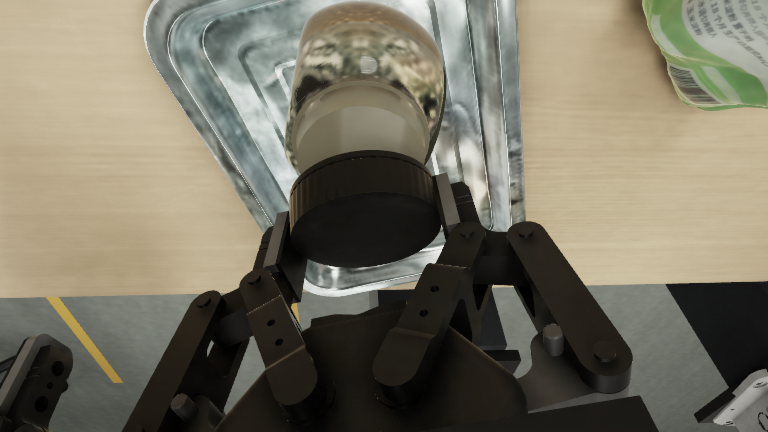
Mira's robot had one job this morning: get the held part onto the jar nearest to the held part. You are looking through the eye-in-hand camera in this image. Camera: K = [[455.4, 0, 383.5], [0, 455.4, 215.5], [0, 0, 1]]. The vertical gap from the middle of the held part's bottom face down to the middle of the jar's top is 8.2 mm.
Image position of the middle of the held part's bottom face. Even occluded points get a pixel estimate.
[363, 196]

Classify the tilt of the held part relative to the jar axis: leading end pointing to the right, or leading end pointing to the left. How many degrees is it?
left, 4°

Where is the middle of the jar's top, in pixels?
[361, 162]

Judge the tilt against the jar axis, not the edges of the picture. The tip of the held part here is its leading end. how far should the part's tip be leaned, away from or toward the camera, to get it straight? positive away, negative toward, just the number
+14°

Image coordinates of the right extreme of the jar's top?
[425, 160]

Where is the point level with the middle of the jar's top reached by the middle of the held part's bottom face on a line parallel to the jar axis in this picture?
[362, 184]

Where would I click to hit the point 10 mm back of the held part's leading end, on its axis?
[365, 215]

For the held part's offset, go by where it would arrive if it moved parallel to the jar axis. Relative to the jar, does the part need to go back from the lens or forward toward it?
Forward toward the lens, 12.4 mm.

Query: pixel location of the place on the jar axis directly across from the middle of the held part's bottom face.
[362, 174]
